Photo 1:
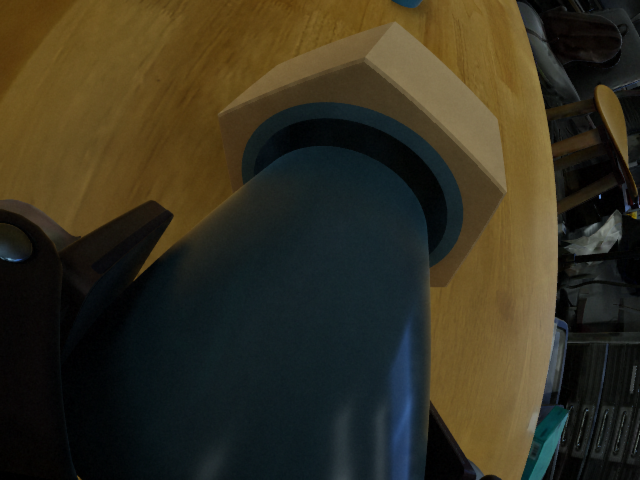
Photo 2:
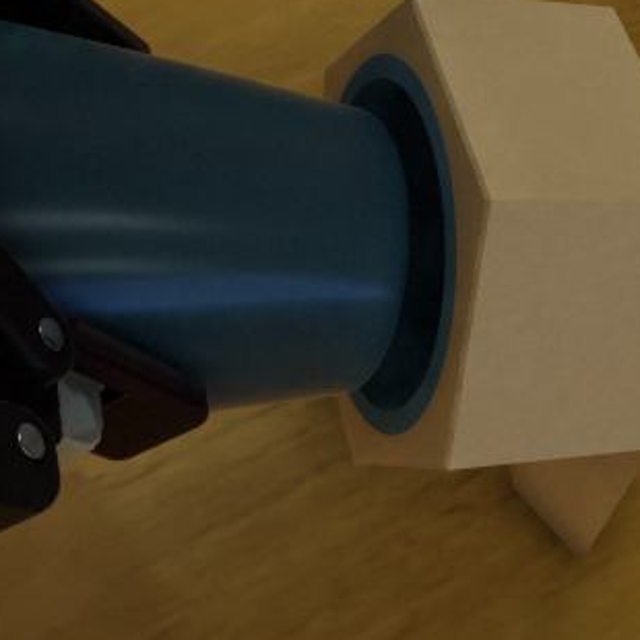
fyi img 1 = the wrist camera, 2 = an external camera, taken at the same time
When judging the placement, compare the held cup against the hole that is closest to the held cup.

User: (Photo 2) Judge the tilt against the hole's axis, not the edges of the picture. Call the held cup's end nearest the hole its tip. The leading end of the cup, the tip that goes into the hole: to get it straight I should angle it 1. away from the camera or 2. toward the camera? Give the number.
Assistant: 2
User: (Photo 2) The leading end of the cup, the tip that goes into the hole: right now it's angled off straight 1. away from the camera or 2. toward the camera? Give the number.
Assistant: 1
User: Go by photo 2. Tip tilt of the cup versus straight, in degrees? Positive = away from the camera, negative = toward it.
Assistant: +3°
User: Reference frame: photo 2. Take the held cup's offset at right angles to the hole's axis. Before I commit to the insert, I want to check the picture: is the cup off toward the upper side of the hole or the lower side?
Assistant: It's off toward the lower side in the picture.
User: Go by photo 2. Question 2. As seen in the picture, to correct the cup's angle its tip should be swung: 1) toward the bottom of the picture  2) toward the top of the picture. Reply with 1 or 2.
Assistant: 2
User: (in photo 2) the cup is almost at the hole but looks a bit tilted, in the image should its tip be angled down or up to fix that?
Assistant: its tip should be angled up.
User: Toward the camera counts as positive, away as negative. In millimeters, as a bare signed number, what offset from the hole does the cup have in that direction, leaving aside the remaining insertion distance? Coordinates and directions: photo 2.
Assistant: -0.8
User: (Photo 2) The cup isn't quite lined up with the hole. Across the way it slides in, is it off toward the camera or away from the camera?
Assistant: away
